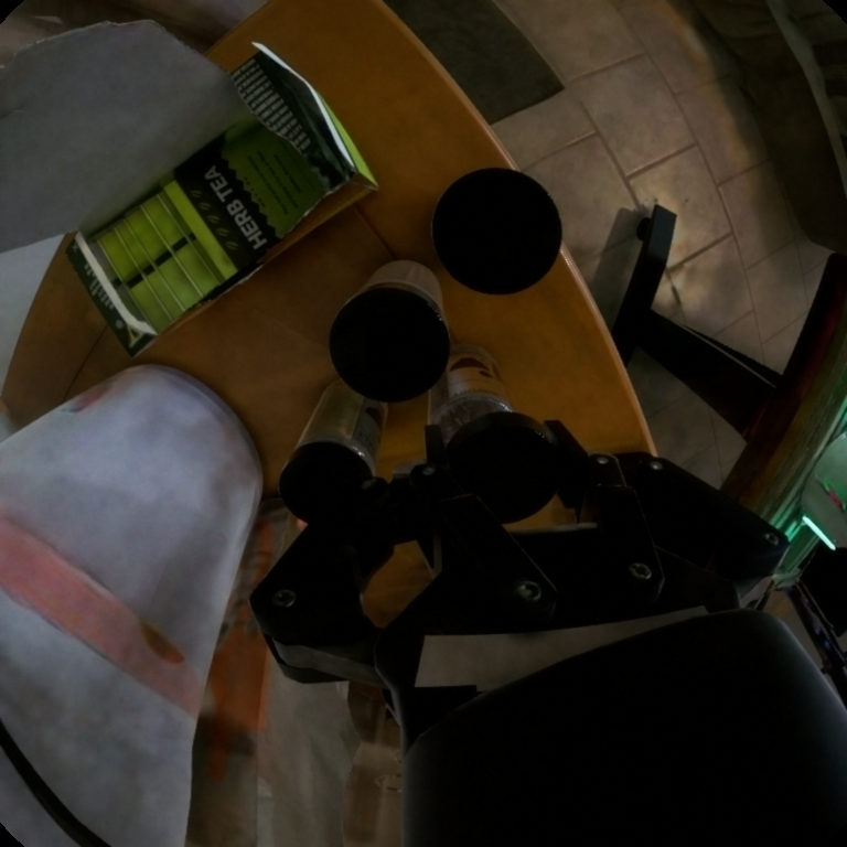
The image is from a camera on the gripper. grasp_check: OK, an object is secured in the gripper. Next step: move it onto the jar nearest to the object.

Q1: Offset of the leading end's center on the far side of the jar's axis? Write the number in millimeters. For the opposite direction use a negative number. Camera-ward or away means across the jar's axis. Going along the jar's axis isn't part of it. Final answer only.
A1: -4.8
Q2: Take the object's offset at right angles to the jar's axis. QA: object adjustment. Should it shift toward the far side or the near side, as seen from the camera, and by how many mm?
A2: Far side, 4.8 mm
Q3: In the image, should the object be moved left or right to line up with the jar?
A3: Left
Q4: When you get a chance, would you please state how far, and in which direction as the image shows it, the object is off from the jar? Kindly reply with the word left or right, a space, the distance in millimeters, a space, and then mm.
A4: right 8.4 mm
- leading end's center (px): (500, 462)
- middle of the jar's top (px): (475, 441)
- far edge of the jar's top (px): (483, 478)
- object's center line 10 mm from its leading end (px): (503, 477)
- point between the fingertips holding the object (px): (492, 441)
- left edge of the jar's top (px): (428, 451)
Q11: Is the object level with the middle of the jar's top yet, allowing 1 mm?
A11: no
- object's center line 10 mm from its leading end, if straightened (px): (503, 478)
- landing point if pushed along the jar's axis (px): (491, 428)
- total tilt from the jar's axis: 3 degrees
